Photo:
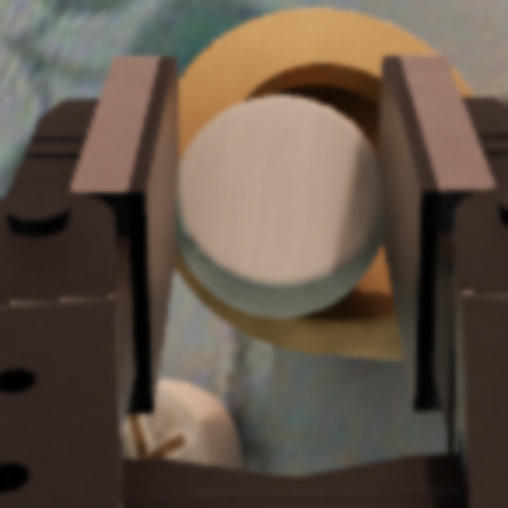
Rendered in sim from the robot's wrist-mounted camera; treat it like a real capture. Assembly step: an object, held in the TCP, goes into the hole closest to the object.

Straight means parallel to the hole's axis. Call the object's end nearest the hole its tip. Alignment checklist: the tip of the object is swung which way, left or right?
right
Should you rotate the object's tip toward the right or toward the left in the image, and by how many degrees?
Toward the left, 7.5°
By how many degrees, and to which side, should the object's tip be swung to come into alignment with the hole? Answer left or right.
7.5 degrees, left
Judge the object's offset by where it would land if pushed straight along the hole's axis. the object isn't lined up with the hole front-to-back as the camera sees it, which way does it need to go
back, away from the camera
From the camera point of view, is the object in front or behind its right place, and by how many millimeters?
In front, 13 mm
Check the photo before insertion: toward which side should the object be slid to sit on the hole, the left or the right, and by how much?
The right, 3 mm
